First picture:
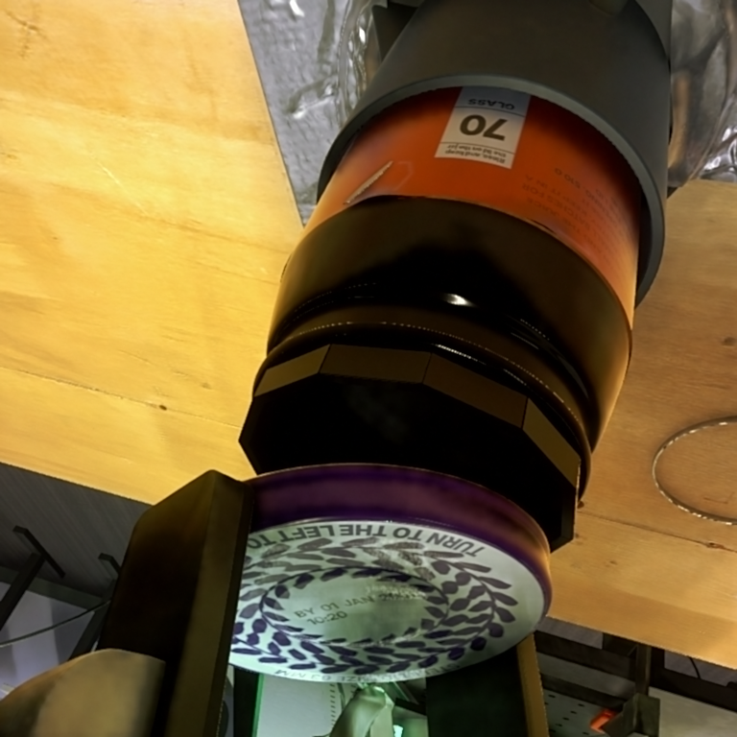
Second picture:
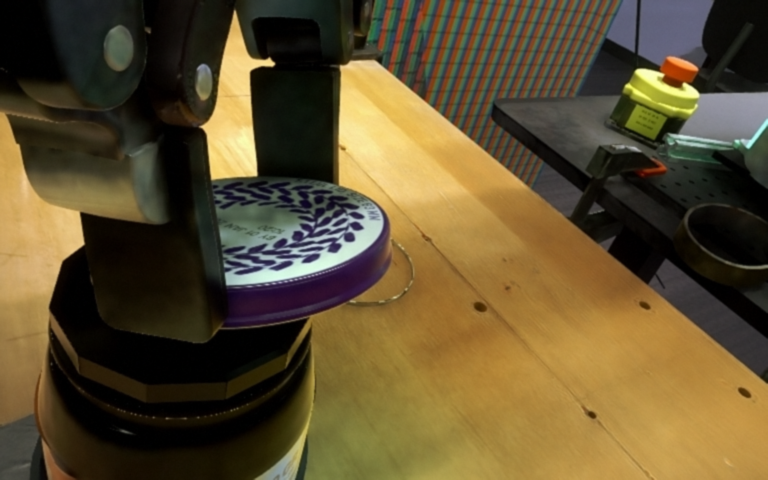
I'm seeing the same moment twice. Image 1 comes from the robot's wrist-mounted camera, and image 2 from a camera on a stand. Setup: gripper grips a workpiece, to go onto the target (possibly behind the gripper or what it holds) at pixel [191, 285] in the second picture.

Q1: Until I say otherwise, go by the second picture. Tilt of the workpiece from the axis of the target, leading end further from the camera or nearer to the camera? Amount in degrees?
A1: 15 degrees nearer

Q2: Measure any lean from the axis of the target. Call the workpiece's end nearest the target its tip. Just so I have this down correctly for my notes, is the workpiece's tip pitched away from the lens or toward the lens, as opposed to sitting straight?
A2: Toward

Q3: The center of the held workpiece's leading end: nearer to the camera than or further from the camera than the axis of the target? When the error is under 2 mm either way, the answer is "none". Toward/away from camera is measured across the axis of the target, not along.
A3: none

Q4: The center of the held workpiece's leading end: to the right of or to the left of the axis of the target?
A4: Right

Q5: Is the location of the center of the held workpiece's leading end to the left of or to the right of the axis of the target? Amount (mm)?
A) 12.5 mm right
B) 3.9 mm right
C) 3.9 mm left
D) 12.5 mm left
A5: A

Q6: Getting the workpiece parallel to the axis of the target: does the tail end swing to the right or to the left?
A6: Right
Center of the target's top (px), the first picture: (399, 489)
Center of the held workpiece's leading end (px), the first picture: (354, 572)
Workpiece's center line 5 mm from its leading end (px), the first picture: (354, 599)
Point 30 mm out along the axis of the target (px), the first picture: (346, 664)
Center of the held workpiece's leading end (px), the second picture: (249, 252)
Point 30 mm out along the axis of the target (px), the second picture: (196, 180)
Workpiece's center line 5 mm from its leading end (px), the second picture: (248, 232)
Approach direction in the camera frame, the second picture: [-0.23, 0.78, 0.58]
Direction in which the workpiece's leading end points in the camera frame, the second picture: [-0.02, 0.91, 0.40]
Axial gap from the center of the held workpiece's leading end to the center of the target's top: 11.7 mm
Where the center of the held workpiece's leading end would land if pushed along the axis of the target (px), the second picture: (245, 288)
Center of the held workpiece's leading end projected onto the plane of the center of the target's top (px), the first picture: (373, 514)
